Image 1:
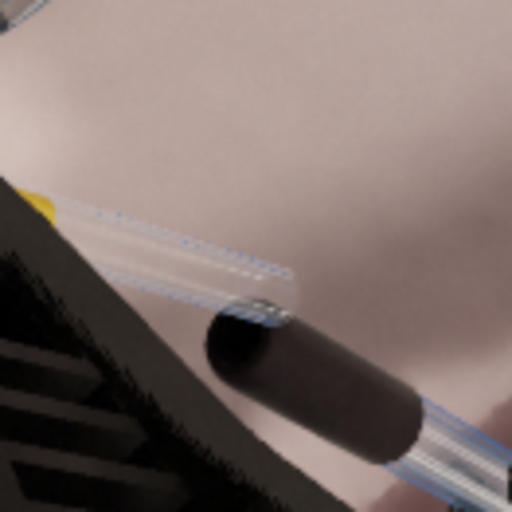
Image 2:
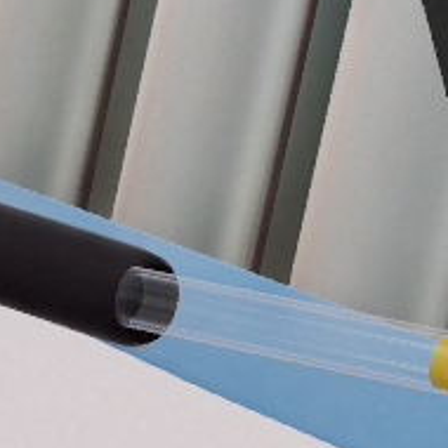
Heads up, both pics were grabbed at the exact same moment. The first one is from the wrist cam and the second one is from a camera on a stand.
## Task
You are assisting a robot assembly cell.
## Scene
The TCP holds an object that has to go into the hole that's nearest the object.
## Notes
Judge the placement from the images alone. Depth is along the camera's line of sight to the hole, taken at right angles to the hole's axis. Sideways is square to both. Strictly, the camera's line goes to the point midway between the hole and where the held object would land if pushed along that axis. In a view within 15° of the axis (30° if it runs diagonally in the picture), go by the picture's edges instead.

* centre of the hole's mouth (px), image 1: (238, 337)
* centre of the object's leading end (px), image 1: (278, 297)
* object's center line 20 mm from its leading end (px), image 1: (130, 252)
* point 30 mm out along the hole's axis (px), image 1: (26, 212)
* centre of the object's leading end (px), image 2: (130, 296)
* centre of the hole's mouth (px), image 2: (150, 303)
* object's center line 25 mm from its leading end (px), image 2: (378, 348)
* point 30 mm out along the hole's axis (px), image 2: (413, 407)
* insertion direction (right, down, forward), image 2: [-0.64, -0.28, 0.71]
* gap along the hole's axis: 2.5 mm
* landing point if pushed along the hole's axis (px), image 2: (110, 288)
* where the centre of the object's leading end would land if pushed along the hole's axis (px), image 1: (293, 307)
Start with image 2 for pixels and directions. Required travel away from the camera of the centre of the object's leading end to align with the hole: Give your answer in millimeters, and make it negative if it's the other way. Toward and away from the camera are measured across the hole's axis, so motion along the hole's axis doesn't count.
6.8
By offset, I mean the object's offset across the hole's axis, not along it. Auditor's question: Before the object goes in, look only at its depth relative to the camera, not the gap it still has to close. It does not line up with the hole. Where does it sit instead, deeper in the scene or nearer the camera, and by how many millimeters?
Nearer the camera, 6.8 mm
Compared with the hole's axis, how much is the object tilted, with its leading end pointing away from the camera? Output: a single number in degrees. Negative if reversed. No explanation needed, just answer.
-6
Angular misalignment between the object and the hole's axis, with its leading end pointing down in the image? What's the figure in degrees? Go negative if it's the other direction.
9
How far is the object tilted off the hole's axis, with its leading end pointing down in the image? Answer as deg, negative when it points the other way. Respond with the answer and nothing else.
9
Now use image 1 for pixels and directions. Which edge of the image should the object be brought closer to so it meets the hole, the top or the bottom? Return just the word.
bottom
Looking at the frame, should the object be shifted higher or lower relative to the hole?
Lower
